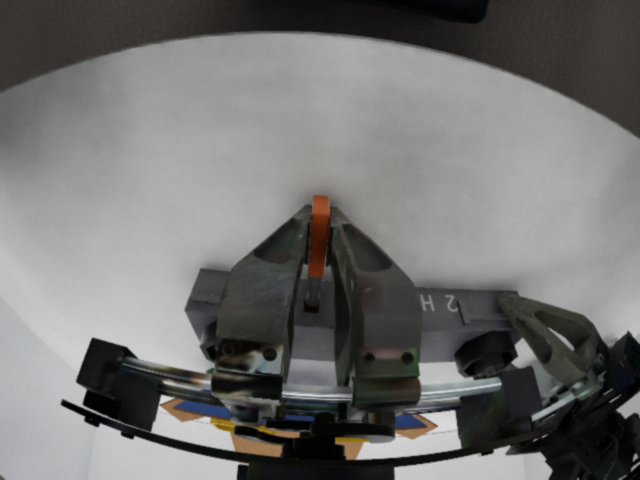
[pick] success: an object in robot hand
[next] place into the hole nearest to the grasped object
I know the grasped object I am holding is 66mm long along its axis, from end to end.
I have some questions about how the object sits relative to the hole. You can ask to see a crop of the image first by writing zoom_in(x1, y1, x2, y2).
zoom_in(260, 250, 360, 350)
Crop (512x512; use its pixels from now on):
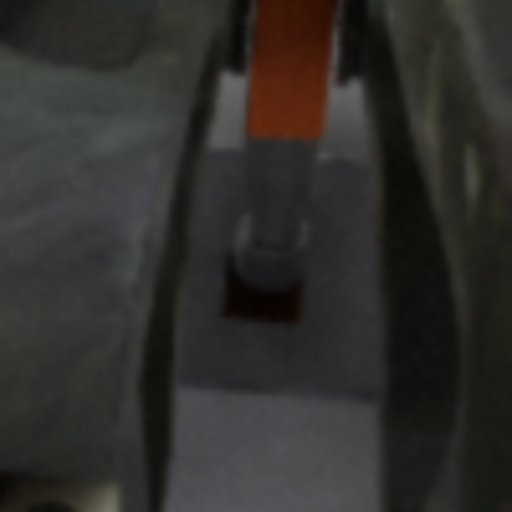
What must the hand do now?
Swing the object's rear end 8° to the near side, pivoting on its leading end. Shift the object 2 mm to the near side. Then push it straight in.
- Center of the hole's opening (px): [264, 288]
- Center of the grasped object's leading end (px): [269, 269]
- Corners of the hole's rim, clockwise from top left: [227, 253], [306, 259], [303, 324], [221, 318]
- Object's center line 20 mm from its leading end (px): [280, 142]
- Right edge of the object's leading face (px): [303, 273]
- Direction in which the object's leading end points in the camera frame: [-0.07, 0.83, 0.55]
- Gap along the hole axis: 1 mm
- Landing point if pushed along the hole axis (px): [269, 276]
